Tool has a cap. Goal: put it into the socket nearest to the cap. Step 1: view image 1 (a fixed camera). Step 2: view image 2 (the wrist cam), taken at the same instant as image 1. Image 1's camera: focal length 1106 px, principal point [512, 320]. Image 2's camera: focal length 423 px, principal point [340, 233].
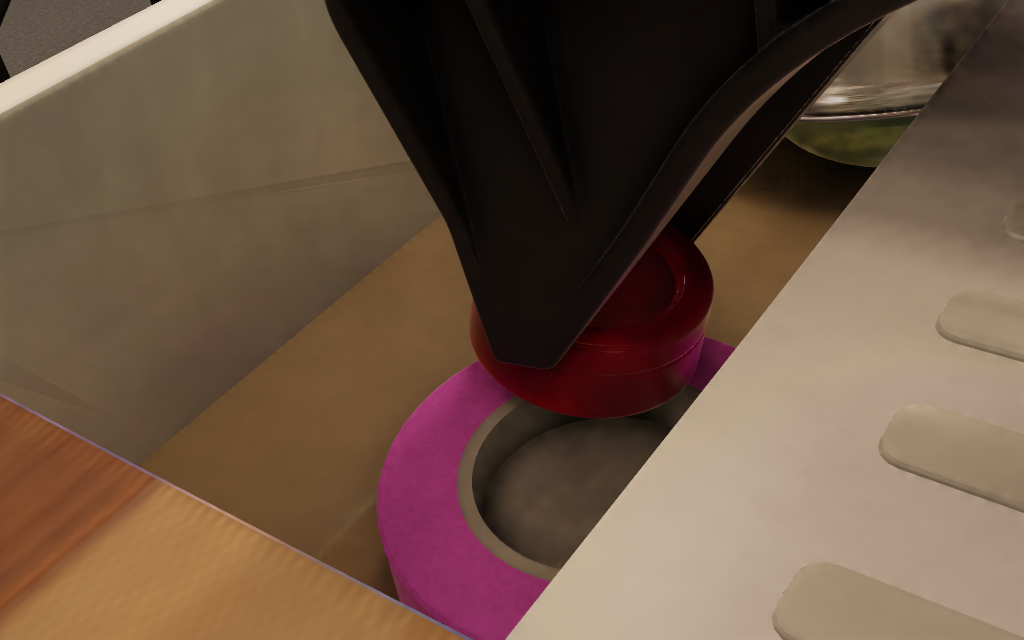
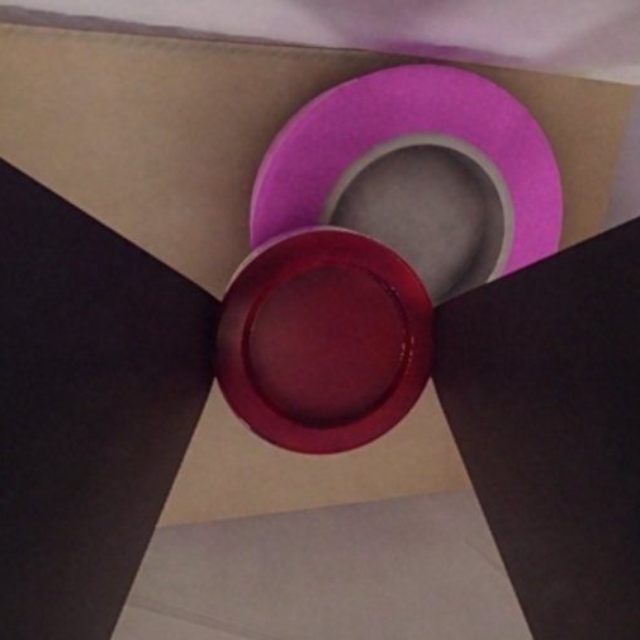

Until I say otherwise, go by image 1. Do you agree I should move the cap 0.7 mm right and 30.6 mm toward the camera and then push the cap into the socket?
No. Swing the cap's back end 12 degrees left and 5 degrees away from the camera, pivoting on its leading end. Then make that move, and guide it straight in.
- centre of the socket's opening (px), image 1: [602, 467]
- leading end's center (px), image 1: [584, 333]
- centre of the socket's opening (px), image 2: [419, 240]
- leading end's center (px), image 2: [319, 322]
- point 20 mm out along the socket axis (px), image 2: [458, 268]
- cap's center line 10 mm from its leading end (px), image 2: [325, 334]
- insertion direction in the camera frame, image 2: [-0.21, -0.26, 0.94]
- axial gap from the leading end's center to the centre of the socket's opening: 5.4 mm
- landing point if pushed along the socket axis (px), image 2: [316, 312]
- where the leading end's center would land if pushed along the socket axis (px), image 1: [586, 354]
